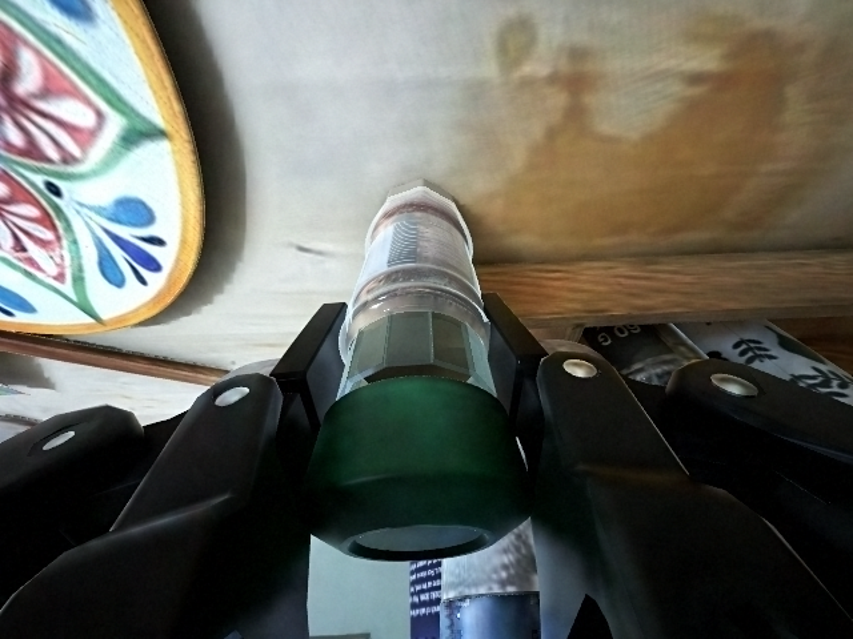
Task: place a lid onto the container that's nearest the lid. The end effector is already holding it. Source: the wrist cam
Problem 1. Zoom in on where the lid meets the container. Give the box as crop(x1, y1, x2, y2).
crop(270, 240, 590, 560)
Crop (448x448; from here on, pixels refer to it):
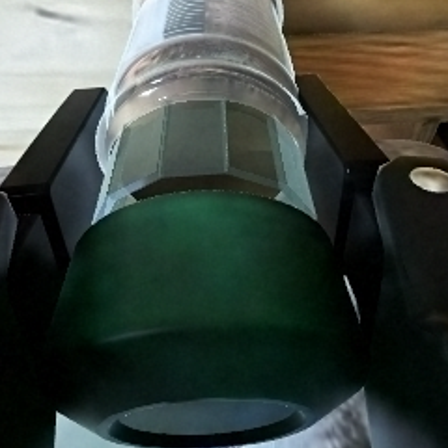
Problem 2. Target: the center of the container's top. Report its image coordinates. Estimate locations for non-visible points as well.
(205, 240)
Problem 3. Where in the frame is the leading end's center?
(204, 268)
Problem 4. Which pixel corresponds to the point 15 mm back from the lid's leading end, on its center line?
(207, 382)
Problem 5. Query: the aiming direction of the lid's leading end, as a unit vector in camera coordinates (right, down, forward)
[-0.05, -0.64, 0.76]
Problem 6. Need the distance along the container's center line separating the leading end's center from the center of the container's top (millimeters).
2.7 mm
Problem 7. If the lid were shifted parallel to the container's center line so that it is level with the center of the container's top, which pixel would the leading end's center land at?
(204, 252)
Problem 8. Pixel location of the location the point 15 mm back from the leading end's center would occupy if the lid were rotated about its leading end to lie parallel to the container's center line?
(204, 382)
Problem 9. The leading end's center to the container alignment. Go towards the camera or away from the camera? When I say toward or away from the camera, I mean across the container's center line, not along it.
towards
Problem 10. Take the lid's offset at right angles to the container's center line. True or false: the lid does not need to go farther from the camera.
True
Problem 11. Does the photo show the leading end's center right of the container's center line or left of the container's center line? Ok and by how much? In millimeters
left, 0.1 mm
